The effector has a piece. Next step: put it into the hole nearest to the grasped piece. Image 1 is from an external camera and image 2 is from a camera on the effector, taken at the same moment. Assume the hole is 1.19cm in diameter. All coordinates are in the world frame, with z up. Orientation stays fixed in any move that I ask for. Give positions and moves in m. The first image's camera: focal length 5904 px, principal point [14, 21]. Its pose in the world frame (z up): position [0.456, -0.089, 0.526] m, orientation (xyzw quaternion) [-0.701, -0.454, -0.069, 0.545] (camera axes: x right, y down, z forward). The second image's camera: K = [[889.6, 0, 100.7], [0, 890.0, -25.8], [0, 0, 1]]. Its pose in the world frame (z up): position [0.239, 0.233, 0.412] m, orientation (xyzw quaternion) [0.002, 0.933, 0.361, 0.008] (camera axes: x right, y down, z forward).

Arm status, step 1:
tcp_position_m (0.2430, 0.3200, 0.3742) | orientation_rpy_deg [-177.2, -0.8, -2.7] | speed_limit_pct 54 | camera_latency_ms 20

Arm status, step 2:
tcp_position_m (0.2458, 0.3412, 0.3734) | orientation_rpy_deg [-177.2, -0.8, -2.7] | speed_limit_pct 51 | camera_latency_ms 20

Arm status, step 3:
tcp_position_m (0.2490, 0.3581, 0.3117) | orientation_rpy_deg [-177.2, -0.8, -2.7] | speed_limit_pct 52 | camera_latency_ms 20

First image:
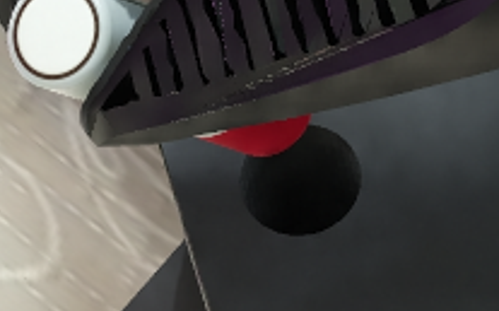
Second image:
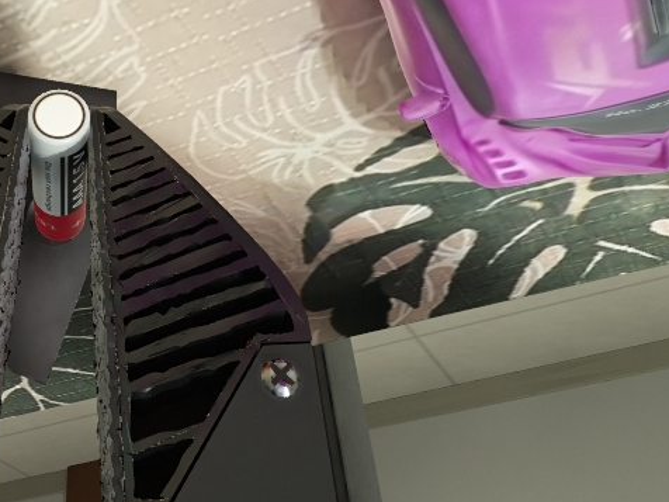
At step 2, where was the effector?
(0.2458, 0.3412, 0.3734)
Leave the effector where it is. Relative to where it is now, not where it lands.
(0.0000, 0.0000, 0.0000)
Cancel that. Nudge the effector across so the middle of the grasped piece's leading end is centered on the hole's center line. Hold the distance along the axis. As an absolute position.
(0.2508, 0.3582, 0.3120)
